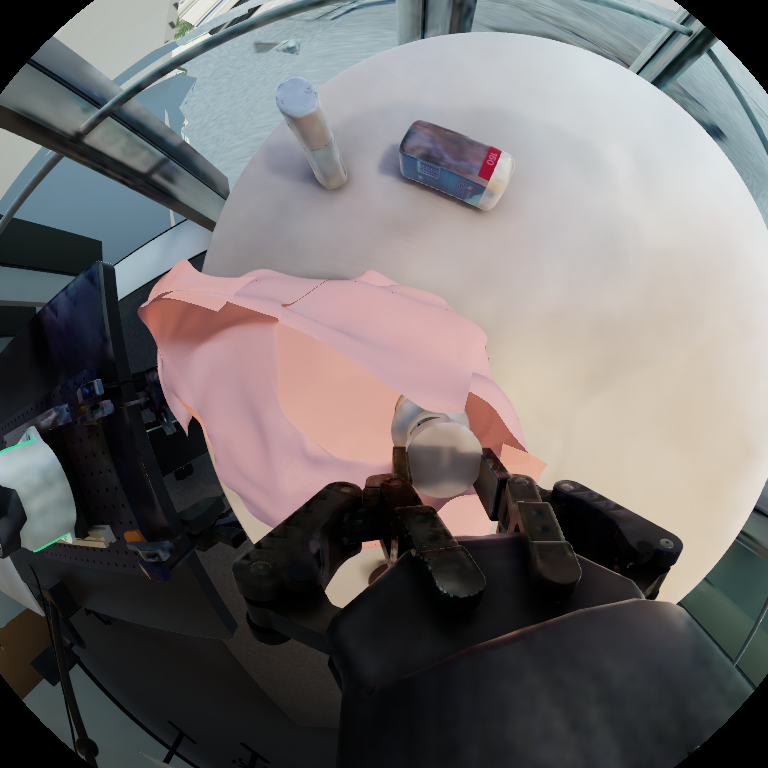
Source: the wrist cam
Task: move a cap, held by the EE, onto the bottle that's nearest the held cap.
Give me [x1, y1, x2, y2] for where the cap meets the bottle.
[390, 380, 510, 500]
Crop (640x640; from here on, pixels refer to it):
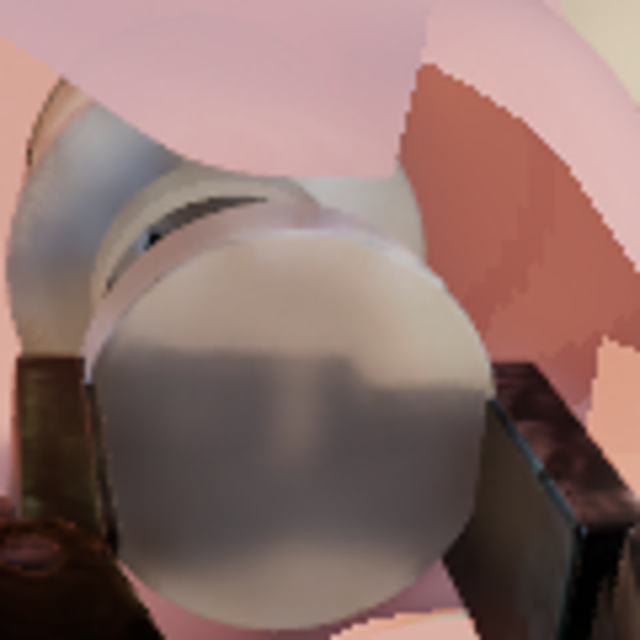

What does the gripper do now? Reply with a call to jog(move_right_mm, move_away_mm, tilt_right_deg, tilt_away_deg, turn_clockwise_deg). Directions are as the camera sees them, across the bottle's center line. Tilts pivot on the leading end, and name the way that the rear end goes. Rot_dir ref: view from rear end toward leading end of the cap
jog(-1.8, 1.7, -1, 0, 0)
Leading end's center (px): x=274, y=397
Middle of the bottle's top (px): x=232, y=324
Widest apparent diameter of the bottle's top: 265 px
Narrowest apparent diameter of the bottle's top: 250 px
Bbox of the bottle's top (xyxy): [101, 196, 362, 447]
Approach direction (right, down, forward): [0.06, -0.10, 0.99]
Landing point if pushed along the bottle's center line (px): x=242, y=306
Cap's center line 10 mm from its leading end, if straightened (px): x=285, y=431
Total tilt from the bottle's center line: 1°
